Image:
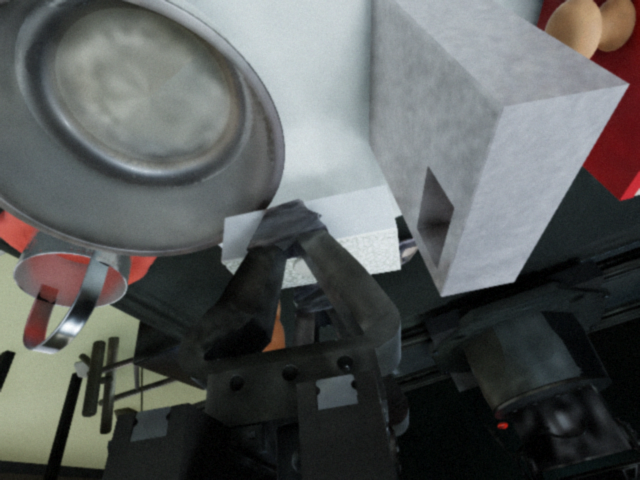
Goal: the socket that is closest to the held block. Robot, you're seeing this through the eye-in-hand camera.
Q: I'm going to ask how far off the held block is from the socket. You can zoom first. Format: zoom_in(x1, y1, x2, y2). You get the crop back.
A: zoom_in(170, 0, 520, 350)
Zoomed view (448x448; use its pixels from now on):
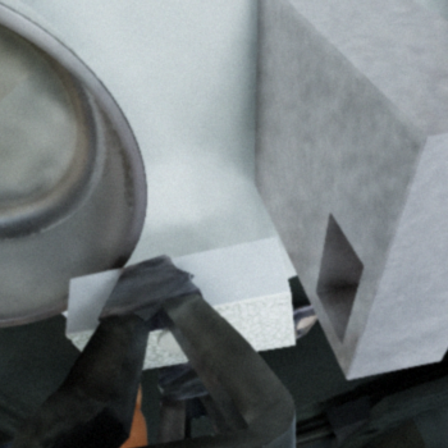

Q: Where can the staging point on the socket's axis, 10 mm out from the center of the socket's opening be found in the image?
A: (304, 287)

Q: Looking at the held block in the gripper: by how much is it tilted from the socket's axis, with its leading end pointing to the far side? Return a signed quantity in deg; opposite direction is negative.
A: -11

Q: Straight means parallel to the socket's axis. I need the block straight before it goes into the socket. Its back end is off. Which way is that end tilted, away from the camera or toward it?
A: Away from the camera.

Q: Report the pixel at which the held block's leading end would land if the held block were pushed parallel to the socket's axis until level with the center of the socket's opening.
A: (320, 286)

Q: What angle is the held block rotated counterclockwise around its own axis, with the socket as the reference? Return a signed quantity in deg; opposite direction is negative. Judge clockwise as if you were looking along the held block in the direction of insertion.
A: -7

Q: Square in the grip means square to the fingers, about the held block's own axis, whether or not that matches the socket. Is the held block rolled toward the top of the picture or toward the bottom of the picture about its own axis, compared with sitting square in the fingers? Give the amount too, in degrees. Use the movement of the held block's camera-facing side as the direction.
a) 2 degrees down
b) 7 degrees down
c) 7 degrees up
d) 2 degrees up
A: b

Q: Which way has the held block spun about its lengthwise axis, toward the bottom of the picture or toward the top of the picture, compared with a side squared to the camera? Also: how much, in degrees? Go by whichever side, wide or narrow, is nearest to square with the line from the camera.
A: 34 degrees up

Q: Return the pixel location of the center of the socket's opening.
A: (336, 280)

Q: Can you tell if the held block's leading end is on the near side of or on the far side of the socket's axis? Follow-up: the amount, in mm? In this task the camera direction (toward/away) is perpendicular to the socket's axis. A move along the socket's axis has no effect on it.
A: 15 mm to the far side

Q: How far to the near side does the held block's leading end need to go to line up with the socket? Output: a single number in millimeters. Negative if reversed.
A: 15

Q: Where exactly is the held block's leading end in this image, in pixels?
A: (286, 292)

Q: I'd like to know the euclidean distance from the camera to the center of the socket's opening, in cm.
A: 14.6 cm
